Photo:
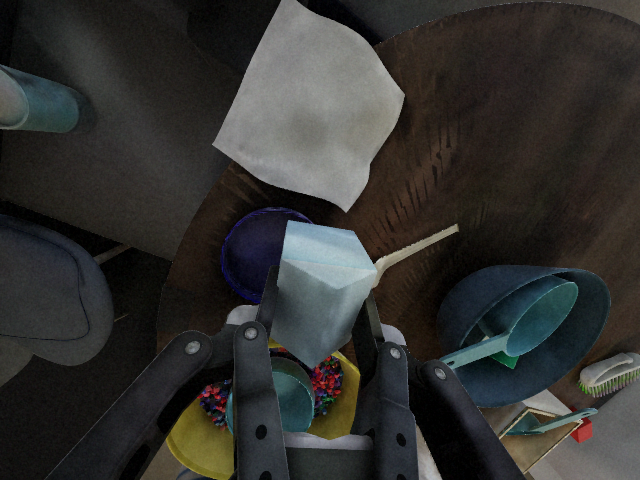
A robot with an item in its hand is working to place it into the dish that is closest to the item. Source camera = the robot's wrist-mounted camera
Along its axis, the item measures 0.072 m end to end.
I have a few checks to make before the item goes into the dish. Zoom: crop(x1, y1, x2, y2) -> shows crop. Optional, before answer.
crop(230, 110, 510, 390)
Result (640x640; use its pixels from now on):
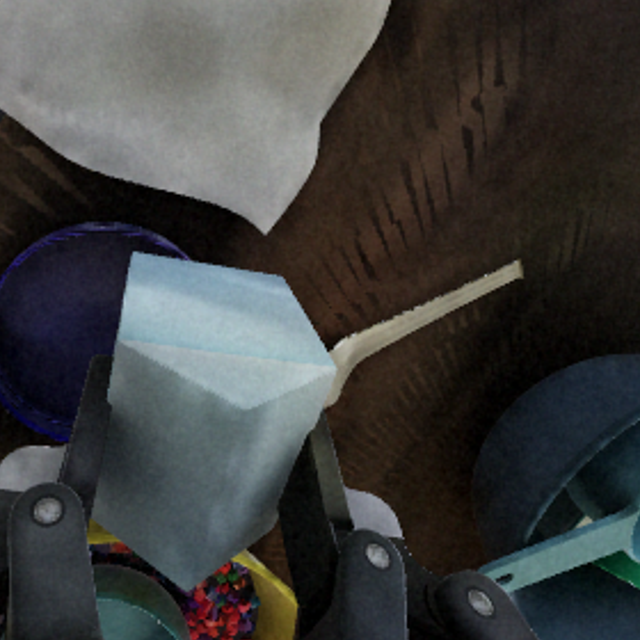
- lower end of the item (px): (192, 333)
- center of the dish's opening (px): (104, 346)
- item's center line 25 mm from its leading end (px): (199, 377)
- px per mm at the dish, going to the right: 2.7
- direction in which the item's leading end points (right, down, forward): [-0.10, -0.43, 0.90]
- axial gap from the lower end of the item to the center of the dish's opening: 29.9 mm
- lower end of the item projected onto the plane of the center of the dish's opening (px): (180, 301)

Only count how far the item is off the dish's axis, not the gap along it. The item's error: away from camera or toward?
Toward the camera.

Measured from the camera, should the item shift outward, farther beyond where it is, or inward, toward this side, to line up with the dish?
Outward

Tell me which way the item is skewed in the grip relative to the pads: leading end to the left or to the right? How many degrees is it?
2.2° left

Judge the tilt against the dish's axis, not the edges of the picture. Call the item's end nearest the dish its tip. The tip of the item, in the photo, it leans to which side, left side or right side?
right

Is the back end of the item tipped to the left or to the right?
left

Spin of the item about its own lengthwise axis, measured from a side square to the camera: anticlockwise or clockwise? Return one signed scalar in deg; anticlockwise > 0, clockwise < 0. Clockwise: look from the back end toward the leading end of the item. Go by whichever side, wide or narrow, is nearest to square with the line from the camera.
-20.1

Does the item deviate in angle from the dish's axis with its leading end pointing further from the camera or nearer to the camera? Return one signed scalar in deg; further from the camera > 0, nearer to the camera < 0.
-4.4

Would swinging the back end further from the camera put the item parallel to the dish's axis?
no
